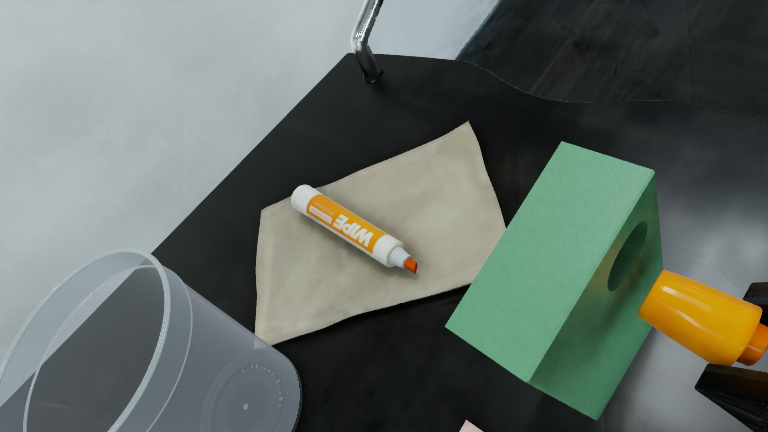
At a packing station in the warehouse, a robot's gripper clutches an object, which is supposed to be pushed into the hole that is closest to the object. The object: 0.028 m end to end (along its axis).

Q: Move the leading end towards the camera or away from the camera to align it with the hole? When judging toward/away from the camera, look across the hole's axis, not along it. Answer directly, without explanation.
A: Towards
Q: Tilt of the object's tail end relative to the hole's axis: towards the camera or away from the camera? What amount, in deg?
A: Away, 8°
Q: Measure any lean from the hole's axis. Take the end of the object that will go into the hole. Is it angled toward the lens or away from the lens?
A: Toward the lens
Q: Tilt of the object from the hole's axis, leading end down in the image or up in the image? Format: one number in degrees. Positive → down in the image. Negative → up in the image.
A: -3
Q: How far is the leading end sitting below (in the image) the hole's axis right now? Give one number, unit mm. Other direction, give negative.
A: 6.3
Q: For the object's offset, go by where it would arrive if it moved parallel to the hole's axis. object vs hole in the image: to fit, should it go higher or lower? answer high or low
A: high
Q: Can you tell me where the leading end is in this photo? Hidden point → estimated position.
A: (649, 292)
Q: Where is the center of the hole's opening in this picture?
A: (627, 256)
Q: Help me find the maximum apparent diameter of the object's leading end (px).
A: 55 px
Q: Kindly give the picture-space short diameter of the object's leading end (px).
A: 1 px
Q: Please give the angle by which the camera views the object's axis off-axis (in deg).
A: 89°
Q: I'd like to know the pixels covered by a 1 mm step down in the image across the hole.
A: 3.8
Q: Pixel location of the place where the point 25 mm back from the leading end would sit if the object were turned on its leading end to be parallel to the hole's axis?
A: (753, 340)
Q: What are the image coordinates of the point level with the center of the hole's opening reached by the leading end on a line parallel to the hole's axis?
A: (626, 281)
